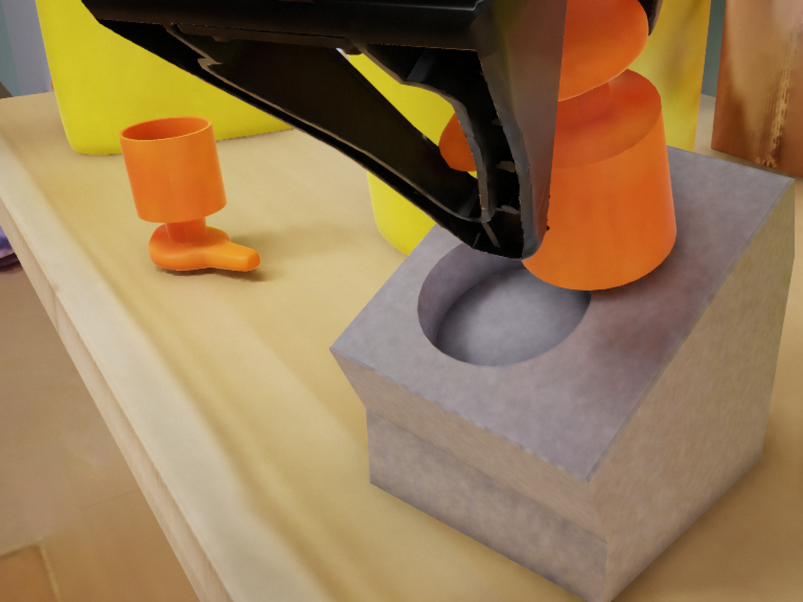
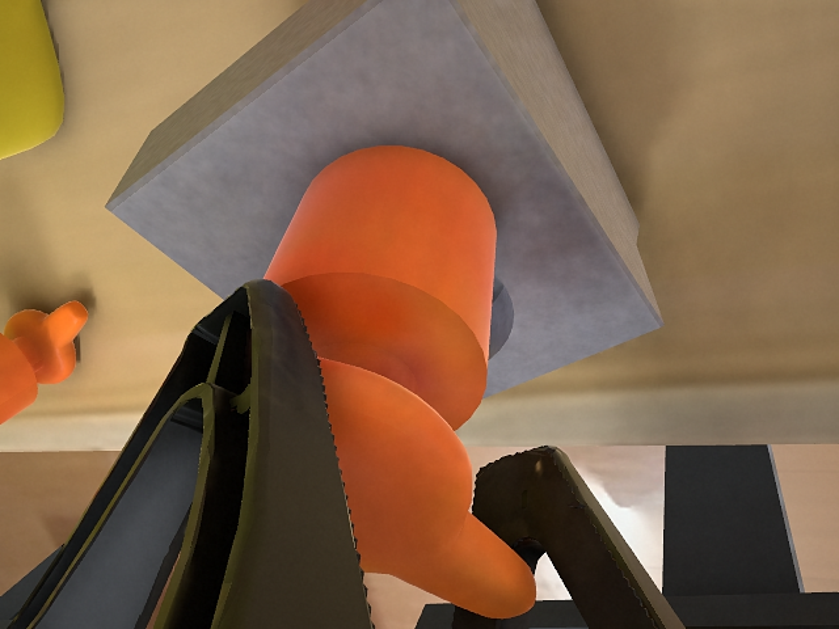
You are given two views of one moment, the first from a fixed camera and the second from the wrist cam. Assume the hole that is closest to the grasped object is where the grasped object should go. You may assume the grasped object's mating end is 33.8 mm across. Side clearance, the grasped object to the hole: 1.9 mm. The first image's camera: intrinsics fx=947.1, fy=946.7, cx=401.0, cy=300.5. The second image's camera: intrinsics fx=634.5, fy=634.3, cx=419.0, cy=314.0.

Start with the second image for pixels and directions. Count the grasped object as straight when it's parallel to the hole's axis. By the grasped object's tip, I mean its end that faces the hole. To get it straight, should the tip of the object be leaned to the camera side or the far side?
Lean it 5° to the camera side.
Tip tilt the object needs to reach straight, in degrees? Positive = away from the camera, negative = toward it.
-5°
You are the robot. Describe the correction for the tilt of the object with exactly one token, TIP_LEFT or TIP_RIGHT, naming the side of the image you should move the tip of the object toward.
TIP_LEFT
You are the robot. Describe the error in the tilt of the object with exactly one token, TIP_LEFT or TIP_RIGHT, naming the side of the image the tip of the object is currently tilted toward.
TIP_RIGHT
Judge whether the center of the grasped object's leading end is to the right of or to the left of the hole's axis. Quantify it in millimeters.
left, 4.3 mm
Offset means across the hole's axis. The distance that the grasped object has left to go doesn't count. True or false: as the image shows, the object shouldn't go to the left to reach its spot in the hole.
True
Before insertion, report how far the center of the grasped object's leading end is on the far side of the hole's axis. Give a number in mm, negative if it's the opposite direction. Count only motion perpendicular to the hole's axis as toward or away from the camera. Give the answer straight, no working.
-22.4
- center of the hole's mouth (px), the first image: (502, 293)
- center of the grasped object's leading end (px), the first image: (594, 233)
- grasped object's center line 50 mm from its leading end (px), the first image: (567, 21)
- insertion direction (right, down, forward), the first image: [0.30, 0.61, 0.73]
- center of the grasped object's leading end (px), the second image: (396, 238)
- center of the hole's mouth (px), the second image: (416, 322)
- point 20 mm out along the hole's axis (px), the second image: (414, 405)
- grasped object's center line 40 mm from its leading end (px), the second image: (359, 425)
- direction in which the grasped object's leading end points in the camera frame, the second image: [0.08, -0.64, 0.76]
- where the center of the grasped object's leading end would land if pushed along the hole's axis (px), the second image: (396, 229)
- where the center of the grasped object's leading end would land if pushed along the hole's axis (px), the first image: (596, 241)
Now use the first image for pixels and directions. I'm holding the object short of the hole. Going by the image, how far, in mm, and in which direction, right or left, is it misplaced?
21.8 mm, right
